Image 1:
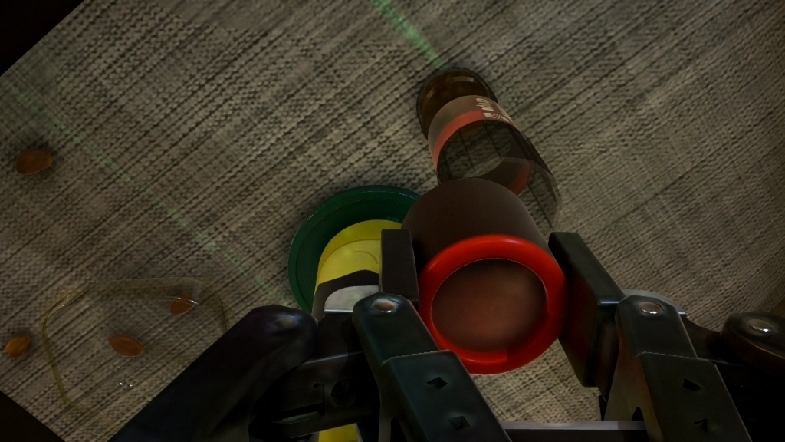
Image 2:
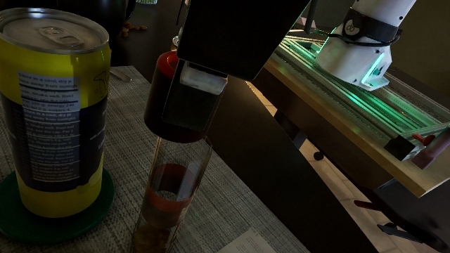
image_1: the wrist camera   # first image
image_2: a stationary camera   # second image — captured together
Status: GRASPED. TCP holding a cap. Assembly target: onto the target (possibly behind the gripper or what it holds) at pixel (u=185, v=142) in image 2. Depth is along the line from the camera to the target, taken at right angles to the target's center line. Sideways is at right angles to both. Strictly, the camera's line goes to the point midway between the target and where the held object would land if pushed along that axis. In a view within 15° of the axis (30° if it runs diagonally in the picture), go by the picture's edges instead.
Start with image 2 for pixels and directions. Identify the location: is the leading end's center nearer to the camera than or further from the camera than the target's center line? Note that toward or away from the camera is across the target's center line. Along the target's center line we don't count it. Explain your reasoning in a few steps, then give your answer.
Image 2: leading end at [176, 121], target at [185, 142]
Image 1: leading end at [466, 241], target at [504, 210]
Let g be the gap along the axis, d the offset away from image 2's camera, and s the offset to the right in image 2
s ≈ -8.5 mm
In image 2 it looks 10.3 mm out along the axis: 0.76 g + 0.65 d + 0.02 s = 10.3
In image 1 it looks 4.0 mm out along the axis: 0.46 g - 0.47 d - 0.75 s = 4.0
Solving: g = 5.1 mm, d = 10.1 mm
Final answer: Further
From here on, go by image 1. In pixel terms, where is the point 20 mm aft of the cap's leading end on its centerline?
[476, 277]
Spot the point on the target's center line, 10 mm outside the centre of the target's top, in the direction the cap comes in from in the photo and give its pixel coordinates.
[510, 226]
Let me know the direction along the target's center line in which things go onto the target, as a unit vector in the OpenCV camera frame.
[-0.03, -0.44, 0.90]
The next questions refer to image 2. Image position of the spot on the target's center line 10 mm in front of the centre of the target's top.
[189, 129]
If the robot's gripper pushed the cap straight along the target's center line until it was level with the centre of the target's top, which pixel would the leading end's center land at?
[175, 128]
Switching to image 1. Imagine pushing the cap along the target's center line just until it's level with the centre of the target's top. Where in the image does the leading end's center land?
[464, 233]
